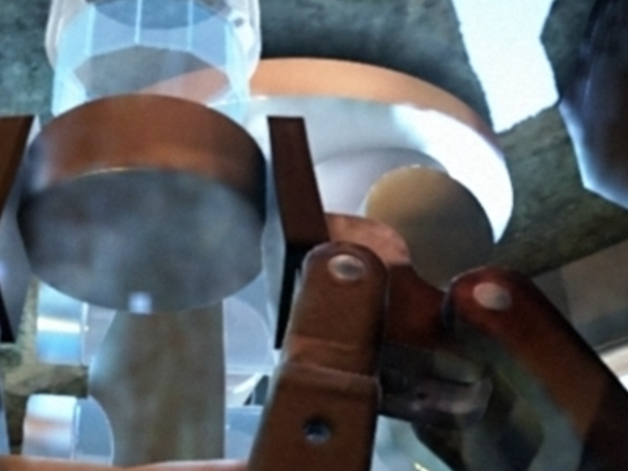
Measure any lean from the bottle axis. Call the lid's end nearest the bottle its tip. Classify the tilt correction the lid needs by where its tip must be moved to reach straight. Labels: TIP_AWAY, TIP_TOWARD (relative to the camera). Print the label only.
TIP_TOWARD

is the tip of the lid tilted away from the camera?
yes

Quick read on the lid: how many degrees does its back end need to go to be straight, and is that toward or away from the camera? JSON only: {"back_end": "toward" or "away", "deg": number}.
{"back_end": "away", "deg": 6.2}
